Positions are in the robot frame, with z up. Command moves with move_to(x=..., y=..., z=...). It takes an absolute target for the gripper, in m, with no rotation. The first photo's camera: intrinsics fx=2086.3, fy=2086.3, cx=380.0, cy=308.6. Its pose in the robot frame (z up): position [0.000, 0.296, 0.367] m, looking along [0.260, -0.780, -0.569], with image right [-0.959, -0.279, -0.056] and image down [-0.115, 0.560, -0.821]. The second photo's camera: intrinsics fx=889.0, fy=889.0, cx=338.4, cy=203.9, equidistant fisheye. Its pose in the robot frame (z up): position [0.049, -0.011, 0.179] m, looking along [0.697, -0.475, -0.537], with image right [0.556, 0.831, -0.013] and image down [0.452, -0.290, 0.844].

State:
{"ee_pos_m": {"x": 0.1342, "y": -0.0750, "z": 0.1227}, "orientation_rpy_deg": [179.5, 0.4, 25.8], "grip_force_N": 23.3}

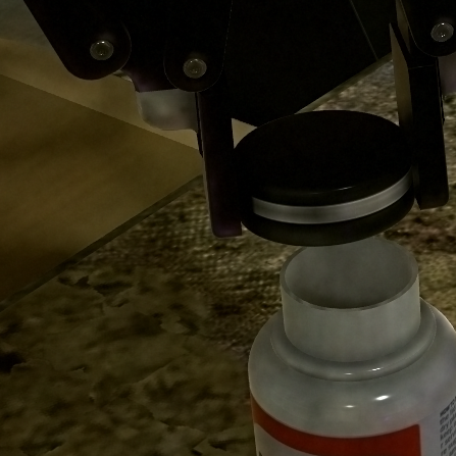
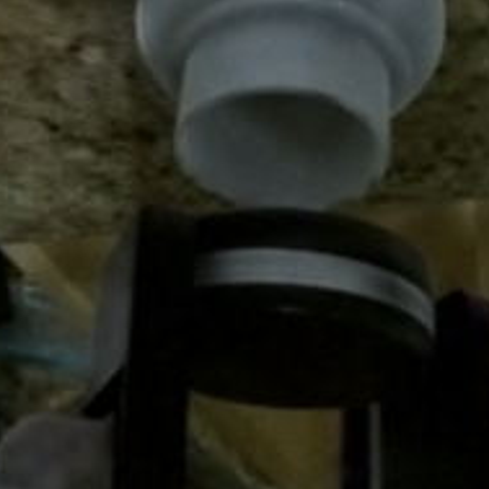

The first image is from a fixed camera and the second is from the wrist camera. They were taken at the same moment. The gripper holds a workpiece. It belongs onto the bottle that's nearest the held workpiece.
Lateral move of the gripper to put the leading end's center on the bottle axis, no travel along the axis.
move_to(x=0.1298, y=-0.0742, z=0.1227)
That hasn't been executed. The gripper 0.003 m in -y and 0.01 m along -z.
move_to(x=0.1342, y=-0.0780, z=0.1127)
